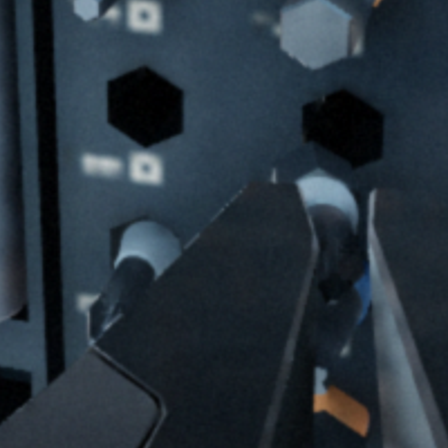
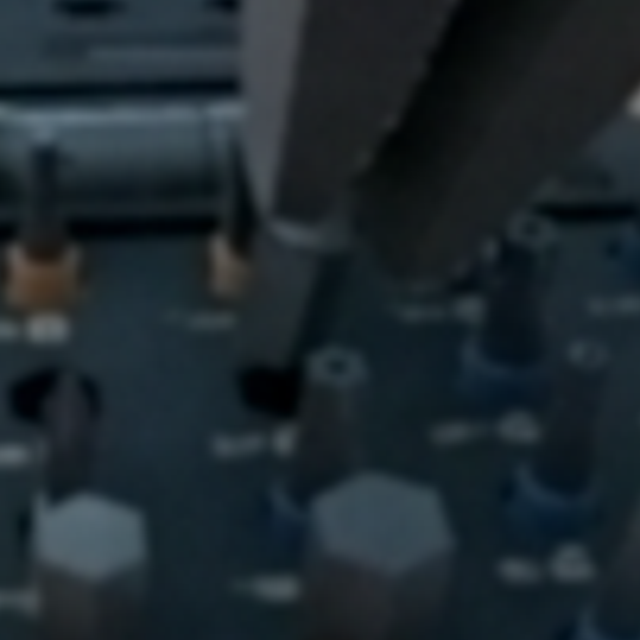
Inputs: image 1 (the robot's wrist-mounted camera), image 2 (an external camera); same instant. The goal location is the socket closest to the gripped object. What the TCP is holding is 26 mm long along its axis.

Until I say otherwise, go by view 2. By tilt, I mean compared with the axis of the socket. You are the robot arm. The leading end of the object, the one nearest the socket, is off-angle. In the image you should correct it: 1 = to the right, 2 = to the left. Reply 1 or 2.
1
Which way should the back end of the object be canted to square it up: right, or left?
It should be canted left.
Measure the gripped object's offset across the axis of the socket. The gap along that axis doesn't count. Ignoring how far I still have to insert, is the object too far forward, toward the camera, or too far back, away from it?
It's too far forward.
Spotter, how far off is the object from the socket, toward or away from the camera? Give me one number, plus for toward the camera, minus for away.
+3 mm
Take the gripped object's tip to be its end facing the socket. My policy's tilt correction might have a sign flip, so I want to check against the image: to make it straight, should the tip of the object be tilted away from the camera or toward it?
The tip should be tilted away from the camera.
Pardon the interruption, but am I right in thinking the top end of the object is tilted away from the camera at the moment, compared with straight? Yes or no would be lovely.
Yes
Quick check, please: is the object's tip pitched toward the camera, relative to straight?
Yes
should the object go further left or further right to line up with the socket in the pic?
further right
